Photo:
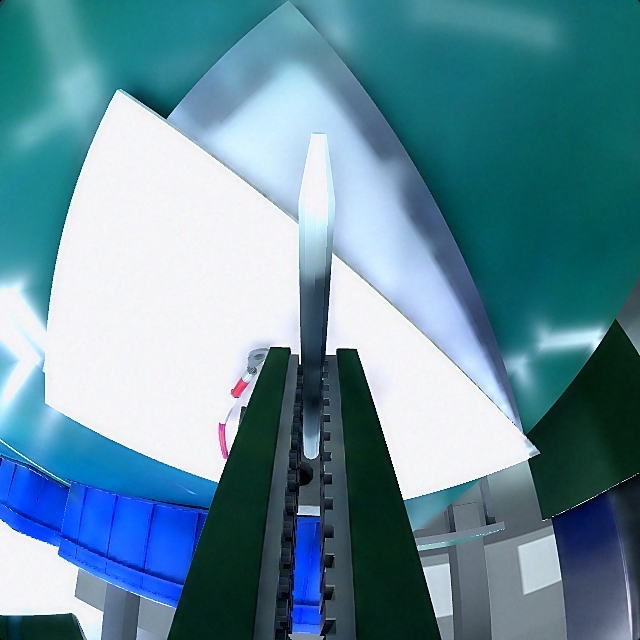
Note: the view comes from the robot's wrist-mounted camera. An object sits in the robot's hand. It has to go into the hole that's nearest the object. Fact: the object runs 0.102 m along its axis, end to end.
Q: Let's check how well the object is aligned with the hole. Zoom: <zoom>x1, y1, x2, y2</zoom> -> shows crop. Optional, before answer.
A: <zoom>260, 400, 360, 500</zoom>
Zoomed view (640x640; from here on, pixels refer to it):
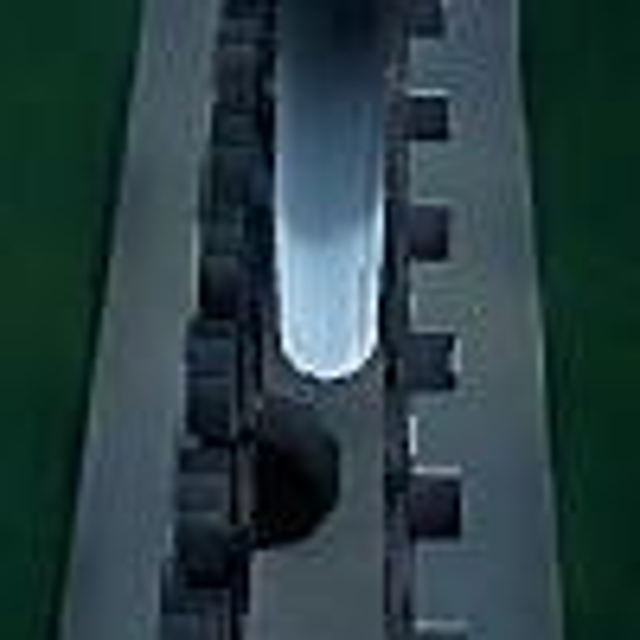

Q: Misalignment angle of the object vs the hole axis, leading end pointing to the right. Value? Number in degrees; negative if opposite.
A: 7

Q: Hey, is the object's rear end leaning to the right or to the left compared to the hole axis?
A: Left

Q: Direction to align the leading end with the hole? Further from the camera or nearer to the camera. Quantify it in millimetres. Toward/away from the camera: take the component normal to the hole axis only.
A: Nearer, 4 mm

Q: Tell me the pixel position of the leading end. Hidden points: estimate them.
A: [328, 341]

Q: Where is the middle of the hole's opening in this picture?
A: [253, 468]

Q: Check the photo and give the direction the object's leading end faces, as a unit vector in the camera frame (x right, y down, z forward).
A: [-0.03, 0.72, 0.69]

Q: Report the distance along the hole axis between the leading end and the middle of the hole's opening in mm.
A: 15 mm

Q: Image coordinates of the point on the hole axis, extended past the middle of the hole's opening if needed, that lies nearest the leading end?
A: [278, 395]

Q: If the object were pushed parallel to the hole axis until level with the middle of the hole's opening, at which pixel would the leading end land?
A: [297, 419]

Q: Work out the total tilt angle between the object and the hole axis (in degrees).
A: 7 degrees
